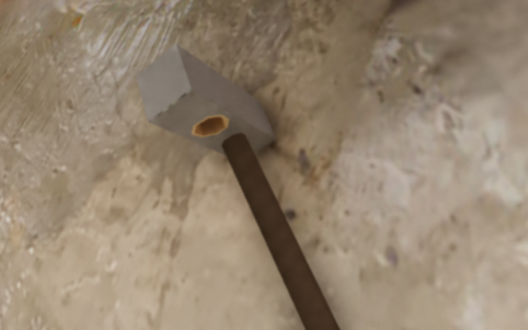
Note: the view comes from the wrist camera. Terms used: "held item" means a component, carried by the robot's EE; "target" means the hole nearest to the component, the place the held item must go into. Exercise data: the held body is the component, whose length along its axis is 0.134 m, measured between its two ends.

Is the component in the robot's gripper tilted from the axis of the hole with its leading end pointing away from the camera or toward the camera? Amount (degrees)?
toward, 8°
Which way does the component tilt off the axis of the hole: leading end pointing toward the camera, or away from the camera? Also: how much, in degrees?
toward, 8°
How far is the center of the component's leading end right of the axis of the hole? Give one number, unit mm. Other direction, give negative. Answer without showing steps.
7.7
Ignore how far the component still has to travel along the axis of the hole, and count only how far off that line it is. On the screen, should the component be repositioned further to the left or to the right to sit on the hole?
It should be repositioned further to the left.
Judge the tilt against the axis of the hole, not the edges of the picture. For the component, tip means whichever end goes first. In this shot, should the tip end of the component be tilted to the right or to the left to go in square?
It should be tilted to the right.
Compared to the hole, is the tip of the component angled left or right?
Left.
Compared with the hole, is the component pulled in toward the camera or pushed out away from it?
Pushed out
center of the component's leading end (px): [233, 139]
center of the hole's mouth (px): [210, 126]
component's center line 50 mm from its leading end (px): [280, 239]
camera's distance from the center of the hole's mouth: 19.2 cm
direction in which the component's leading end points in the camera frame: [-0.43, -0.85, 0.31]
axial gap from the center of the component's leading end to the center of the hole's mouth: 9.1 mm
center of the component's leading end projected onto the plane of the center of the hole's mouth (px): [227, 123]
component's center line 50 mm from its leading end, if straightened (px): [270, 239]
